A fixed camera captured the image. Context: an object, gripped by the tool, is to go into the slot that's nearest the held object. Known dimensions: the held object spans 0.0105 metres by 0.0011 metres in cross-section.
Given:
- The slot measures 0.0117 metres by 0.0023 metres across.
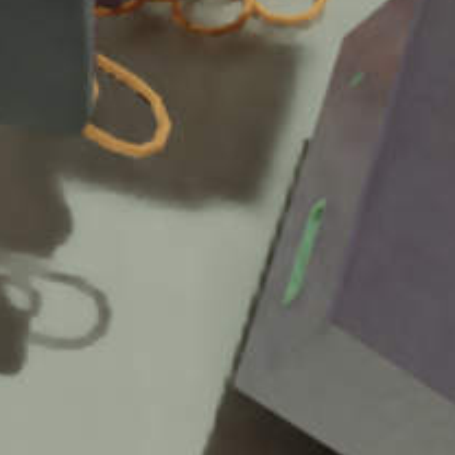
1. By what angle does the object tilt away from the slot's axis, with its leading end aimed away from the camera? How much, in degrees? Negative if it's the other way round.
-3.2

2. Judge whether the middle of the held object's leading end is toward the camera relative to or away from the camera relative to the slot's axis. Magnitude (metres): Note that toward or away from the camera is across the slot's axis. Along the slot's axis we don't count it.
Toward, 0.001 m

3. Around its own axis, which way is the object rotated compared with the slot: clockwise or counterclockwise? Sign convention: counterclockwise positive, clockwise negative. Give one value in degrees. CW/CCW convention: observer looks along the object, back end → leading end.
3.8

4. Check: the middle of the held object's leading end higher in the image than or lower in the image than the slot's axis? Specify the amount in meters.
Higher, 0.002 m

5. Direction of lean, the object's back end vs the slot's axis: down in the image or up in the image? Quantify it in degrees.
Down, 3.5 degrees

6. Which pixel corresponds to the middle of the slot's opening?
[304, 250]

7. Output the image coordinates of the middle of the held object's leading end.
[166, 138]

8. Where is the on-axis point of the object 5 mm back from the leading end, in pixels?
[122, 112]

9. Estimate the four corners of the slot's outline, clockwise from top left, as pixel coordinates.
[310, 214], [324, 204], [298, 288], [284, 298]

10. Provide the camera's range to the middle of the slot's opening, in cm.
24.6 cm

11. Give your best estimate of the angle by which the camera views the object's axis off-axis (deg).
78.5 degrees

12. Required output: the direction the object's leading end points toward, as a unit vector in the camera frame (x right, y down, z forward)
[0.79, 0.48, 0.37]

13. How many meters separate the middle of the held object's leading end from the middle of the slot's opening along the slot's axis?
0.018 m

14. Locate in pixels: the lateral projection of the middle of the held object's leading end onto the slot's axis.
[156, 150]

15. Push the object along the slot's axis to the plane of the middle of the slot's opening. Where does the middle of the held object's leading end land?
[314, 238]

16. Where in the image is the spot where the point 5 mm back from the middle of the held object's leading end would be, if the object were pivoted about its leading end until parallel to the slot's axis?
[124, 110]
